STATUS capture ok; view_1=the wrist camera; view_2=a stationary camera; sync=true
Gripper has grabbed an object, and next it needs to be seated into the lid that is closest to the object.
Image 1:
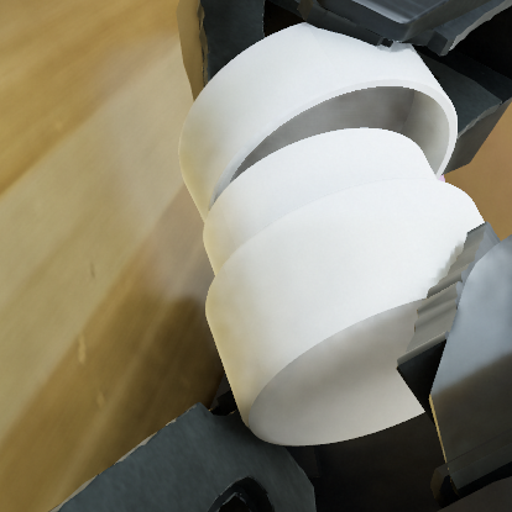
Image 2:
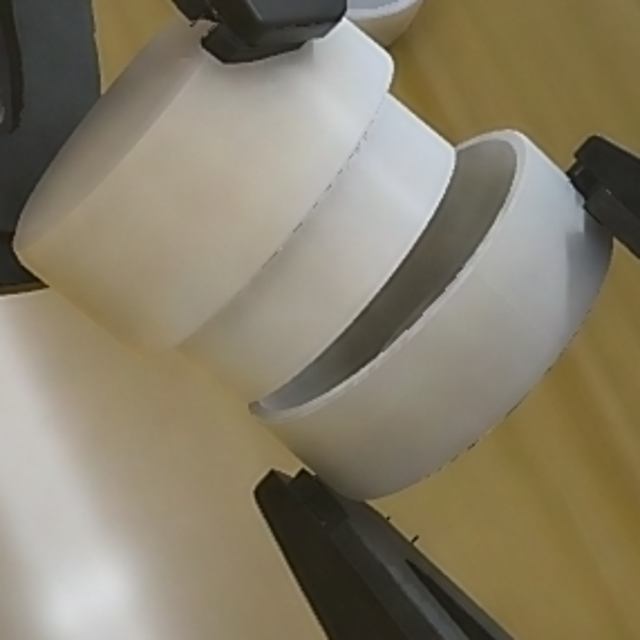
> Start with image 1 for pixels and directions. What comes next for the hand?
Tilt the object's tail end 5° to the right, pivoting on its leading end. Shift the object 3.8 mm to the right. Then guide it straight in.
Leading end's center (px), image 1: [318, 209]
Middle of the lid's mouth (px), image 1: [338, 182]
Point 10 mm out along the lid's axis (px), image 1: [374, 243]
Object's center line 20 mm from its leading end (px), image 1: [379, 347]
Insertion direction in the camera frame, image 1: [-0.45, -0.78, 0.44]
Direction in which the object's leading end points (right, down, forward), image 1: [-0.37, -0.82, 0.43]
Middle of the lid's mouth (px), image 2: [384, 273]
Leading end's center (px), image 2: [343, 272]
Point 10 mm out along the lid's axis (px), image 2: [301, 196]
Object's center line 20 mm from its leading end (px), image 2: [167, 127]
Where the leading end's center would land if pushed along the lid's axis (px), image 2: [357, 286]
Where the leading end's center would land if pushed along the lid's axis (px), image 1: [312, 198]
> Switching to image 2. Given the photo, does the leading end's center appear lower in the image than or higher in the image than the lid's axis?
Lower
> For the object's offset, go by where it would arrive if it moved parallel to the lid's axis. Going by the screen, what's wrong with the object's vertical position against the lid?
It's low
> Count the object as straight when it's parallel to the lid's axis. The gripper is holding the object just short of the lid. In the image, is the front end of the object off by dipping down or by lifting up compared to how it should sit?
up
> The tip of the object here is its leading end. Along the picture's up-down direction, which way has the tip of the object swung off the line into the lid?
Upward
